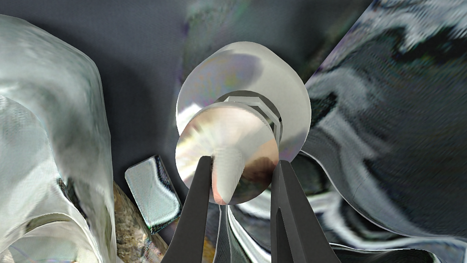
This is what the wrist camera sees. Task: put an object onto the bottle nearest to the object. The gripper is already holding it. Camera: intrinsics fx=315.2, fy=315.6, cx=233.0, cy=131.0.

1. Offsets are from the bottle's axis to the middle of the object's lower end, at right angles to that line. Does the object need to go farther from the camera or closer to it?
Closer to the camera, by 3.5 mm.

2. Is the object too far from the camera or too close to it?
Too far from the camera, by 3.5 mm.

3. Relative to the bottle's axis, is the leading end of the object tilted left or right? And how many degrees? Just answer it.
0°

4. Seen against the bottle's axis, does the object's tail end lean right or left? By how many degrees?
0°

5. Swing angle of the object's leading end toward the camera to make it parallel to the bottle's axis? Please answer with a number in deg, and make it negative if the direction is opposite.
1

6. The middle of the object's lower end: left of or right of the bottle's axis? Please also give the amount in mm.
5.4 mm left

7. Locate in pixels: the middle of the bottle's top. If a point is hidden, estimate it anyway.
(242, 138)

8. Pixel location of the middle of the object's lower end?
(228, 147)

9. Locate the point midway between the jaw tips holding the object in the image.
(243, 165)

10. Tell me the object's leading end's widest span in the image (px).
93

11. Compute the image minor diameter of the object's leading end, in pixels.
88

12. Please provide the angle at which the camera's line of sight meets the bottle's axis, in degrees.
19

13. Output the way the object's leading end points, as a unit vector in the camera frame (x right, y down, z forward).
[0.02, -0.29, 0.96]

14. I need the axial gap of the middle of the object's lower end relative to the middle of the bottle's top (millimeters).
1.8

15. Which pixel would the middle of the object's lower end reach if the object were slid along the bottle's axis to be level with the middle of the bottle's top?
(228, 145)

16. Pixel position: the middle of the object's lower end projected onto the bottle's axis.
(242, 139)

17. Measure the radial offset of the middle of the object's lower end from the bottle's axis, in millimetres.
6.5
